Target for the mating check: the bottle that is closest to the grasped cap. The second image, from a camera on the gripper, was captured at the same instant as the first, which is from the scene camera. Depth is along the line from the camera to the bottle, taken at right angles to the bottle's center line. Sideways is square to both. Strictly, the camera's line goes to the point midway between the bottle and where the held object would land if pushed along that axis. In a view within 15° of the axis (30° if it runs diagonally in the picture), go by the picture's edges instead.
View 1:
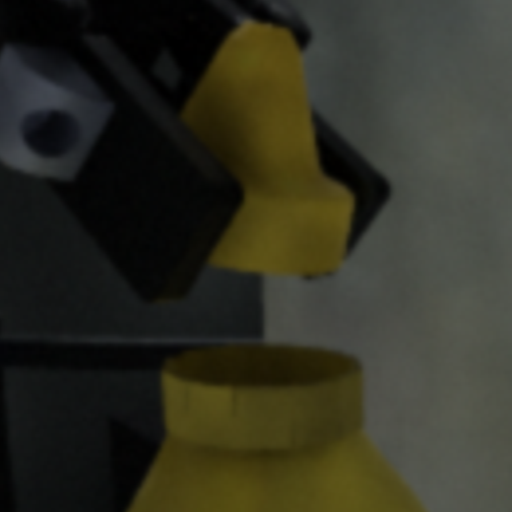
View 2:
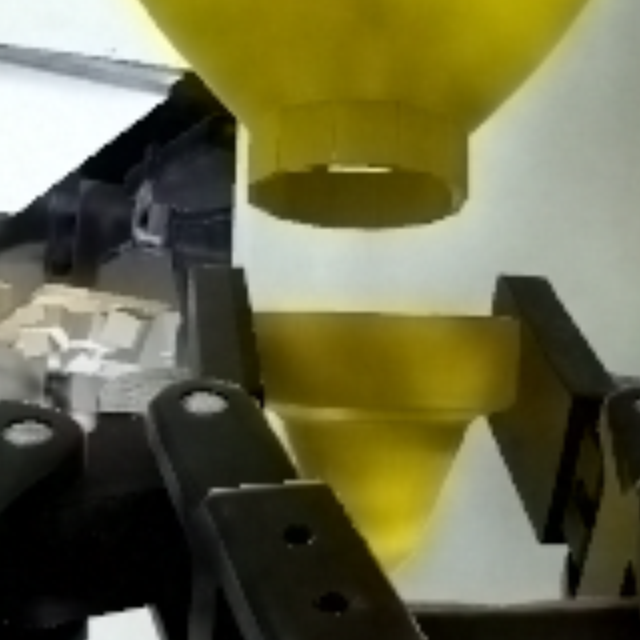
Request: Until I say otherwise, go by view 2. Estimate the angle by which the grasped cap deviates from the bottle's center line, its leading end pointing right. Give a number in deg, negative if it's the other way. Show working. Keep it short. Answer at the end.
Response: Leading end at (377,315)
30 mm back along its center line: (370,536)
If it were straight, that would be at (371,539)
The difference has a component of 0.8 px left
At about 7.46 px/mm, that's 0.8 / 7.46 = 0.1 mm
Its tail end leans asin(0.1 / 30) = 0° that way
Answer: 0
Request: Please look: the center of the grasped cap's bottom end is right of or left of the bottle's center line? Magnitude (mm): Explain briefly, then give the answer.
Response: Leading end at (377,315), bottle at (356,199)
Gap along the axis ≈ 18.6 mm
Pushed straight on, it lands at (379,184)
Its miss has a component of 23.2 px right
Scale that way ≈ 7.05 px/mm
Offset = 23.2 / 7.05 = 3.3 mm
Answer: right, 3.3 mm
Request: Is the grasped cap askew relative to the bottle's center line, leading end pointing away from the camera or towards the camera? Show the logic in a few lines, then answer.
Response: If it were straight, the grasped cap would be seen about 78° from end-on
It's seen about 89° from end-on
Its tail end leans 89 - 78 = 11° away from the camera, so its leading end points towards the camera
Answer: towards
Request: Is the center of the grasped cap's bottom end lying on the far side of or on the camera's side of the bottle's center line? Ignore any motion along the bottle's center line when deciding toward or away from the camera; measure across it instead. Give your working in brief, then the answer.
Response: View 2: leading end at (377,315), bottle at (356,199)
View 1: leading end at (228,242), bottle at (262,364)
Let g be the gap along the axis, d the offset away from view 2's camera, and s the offset to the right in view 2
s ≈ 3.3 mm
In view 2 it looks 15.5 mm out along the axis: 0.95 g + 0.3 d = 15.5
In view 1 it looks -5.2 mm across the axis (right is positive): 0.9 d + 0.43 s = -5.2
Solving: g = 18.6 mm, d = -7.4 mm
Answer: camera's side
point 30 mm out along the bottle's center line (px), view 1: (259,173)
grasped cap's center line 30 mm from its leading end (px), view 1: (261,57)
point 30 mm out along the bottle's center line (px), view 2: (351,406)
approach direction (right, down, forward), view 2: [0.05, -0.98, 0.18]
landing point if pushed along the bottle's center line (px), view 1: (230,356)
